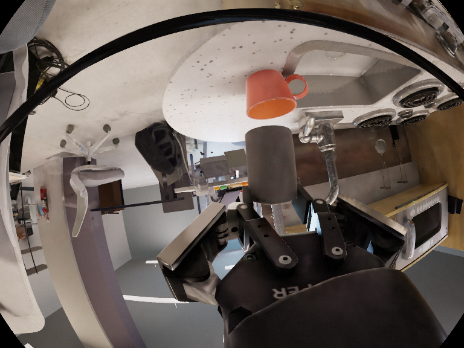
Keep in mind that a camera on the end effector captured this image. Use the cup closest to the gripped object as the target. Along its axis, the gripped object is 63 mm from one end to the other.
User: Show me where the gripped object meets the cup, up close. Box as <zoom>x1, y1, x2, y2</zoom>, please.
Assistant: <zoom>120, 0, 360, 240</zoom>
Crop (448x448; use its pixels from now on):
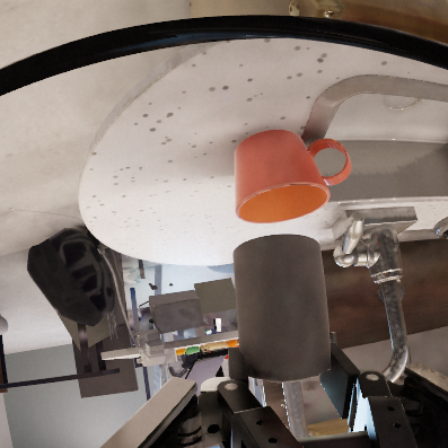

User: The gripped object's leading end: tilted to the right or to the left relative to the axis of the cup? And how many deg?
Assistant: Right, 5 degrees

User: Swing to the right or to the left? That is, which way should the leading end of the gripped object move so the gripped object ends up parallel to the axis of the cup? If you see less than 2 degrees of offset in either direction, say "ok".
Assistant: Left

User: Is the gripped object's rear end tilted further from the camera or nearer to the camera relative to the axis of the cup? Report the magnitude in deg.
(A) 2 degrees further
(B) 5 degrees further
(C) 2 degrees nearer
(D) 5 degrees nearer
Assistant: D

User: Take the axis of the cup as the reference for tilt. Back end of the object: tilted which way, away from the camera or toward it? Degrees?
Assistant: Toward the camera, 5°

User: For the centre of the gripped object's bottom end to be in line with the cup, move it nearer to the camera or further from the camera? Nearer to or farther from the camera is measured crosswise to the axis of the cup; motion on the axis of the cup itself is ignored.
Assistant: Further

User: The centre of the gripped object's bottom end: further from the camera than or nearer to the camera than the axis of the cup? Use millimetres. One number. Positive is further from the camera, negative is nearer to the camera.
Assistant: -31
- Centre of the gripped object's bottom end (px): (276,250)
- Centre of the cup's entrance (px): (283,205)
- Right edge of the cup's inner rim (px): (327,197)
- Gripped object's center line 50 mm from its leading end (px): (285,352)
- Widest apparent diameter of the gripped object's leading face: 88 px
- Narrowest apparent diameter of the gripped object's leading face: 29 px
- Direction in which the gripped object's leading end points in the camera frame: [-0.05, -0.99, 0.14]
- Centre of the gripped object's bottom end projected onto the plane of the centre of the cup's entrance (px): (262,188)
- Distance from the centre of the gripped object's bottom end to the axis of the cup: 32 mm
